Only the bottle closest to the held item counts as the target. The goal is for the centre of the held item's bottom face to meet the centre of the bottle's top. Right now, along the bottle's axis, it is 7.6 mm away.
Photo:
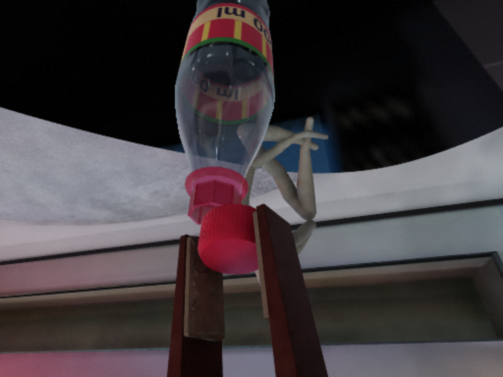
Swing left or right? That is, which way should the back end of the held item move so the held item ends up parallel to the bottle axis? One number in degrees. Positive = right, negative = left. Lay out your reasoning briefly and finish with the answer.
Leading end at [235, 226]
10 mm back along its center line: [234, 245]
If it were straight, that would be at [234, 247]
The difference has a component of 0.3 px left
At about 2.36 px/mm, that's 0.3 / 2.36 = 0.1 mm
Its back end leans asin(0.1 / 10) = 1° that way, so its leading end points right
Answer: 1

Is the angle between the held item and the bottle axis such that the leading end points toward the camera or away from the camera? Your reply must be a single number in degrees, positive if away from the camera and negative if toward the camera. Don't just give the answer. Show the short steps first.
Leading end at [235, 226]
10 mm back along its center line: [234, 245]
If it were straight, that would be at [234, 247]
The difference has a component of 1.6 px toward the camera
At about 0.96 px/mm, that's 1.6 / 0.96 = 1.7 mm
Its back end leans asin(1.7 / 10) = 10° that way, so its leading end points away from the camera
Answer: 10

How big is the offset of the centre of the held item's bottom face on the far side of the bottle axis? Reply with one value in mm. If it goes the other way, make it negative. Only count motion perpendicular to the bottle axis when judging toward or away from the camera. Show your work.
Leading end at [235, 226], bottle at [214, 216]
Gap along the axis ≈ 7.6 mm
Pushed straight on, it lands at [236, 211]
Its miss has a component of 5.9 px toward the camera
Scale that way ≈ 1.06 px/mm
Offset = 5.9 / 1.06 = 5.6 mm
Answer: -5.6
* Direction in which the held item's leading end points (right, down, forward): [0.00, -0.71, 0.70]
